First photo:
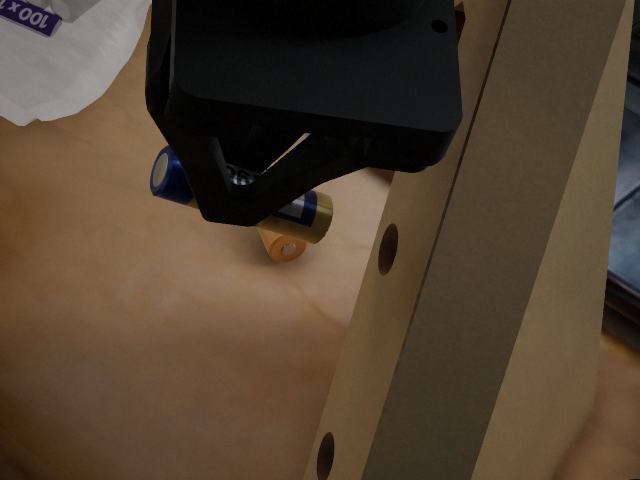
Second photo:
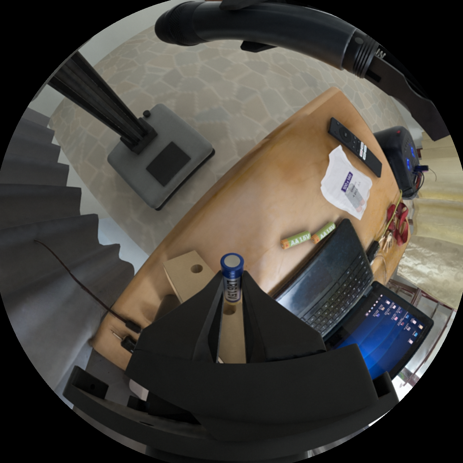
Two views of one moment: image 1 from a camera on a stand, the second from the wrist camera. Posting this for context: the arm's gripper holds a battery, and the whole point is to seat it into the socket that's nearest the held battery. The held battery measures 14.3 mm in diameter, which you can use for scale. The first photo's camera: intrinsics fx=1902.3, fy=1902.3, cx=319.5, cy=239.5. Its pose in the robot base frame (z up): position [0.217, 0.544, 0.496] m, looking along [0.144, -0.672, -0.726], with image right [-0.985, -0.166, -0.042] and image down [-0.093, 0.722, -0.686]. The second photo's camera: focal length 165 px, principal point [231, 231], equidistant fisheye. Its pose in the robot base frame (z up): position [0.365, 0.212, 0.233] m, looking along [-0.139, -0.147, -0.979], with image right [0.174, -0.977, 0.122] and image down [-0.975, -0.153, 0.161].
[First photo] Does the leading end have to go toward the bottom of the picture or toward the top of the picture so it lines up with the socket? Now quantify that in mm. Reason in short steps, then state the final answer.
Leading end at [323, 220], socket at [388, 249]
Gap along the axis ≈ 19.9 mm
Pushed straight in, it lands at [390, 233]
Its miss has a component of 15.6 px toward the top of the picture
Scale that way ≈ 3.54 px/mm
Offset = 15.6 / 3.54 = 4.4 mm
=> 4.4 mm down

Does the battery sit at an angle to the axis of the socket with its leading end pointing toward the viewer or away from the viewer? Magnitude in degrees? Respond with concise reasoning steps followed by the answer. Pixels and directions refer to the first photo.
If it were straight, the battery would be seen about 73° from end-on
It's seen about 66° from end-on
Its tail end leans 73 - 66 = 7° toward the viewer, so its leading end points away from the viewer
=> 7 deg away

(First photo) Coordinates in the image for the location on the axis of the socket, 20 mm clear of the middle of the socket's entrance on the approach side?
[321, 235]

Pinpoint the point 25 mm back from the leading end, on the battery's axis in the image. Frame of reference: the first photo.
[244, 195]

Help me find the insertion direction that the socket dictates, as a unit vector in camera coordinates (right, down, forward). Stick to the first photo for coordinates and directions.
[0.94, 0.19, 0.29]

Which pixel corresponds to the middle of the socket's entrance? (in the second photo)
[228, 308]

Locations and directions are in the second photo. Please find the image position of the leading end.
[232, 298]

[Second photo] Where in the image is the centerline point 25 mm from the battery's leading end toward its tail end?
[232, 282]

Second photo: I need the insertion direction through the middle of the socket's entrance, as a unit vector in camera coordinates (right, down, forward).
[0.01, 0.85, 0.53]

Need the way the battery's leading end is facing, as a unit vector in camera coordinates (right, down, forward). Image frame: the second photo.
[0.02, 0.76, 0.65]

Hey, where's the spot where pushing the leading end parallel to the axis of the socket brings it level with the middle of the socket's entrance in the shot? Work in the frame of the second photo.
[232, 310]
